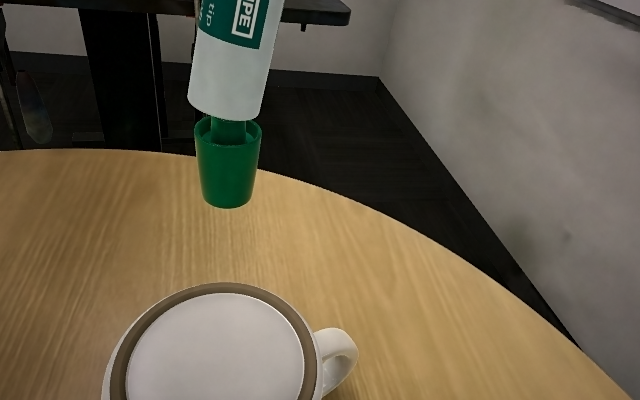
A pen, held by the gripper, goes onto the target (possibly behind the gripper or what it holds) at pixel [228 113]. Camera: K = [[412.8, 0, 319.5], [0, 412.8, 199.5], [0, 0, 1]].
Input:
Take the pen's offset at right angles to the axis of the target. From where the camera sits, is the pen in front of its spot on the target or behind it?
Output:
in front
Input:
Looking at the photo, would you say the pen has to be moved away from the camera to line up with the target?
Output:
Yes
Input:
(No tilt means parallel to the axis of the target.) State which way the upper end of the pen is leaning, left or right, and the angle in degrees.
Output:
Right, 9 degrees
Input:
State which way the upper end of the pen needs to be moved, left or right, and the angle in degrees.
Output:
Left, 9 degrees
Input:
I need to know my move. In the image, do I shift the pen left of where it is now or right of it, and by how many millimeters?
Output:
Right of it, 1.3 mm
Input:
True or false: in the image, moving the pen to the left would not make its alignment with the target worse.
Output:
False
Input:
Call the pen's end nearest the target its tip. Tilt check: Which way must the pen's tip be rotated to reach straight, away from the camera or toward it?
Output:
The tip must be rotated 6° away from the camera.
